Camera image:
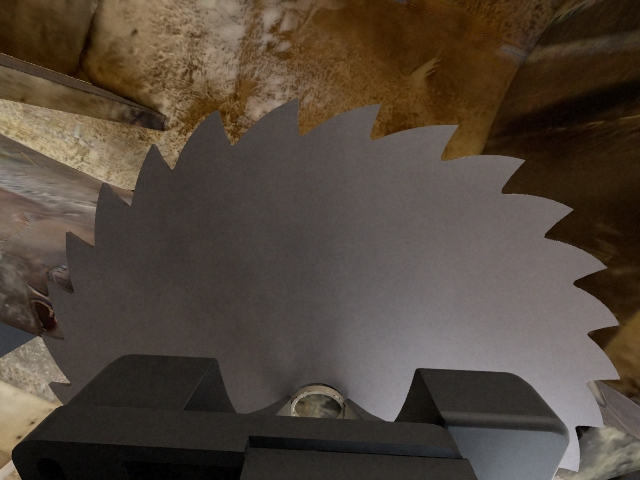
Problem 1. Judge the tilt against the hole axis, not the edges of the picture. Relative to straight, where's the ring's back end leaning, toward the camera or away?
It's leaning away from the camera.

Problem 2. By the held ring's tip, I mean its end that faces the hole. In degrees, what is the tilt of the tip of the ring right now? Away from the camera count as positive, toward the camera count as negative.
-3.7°

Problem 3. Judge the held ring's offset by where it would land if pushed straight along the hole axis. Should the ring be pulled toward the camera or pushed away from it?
pushed

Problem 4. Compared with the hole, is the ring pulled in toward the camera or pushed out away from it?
Pulled in

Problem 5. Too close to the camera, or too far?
Too close.
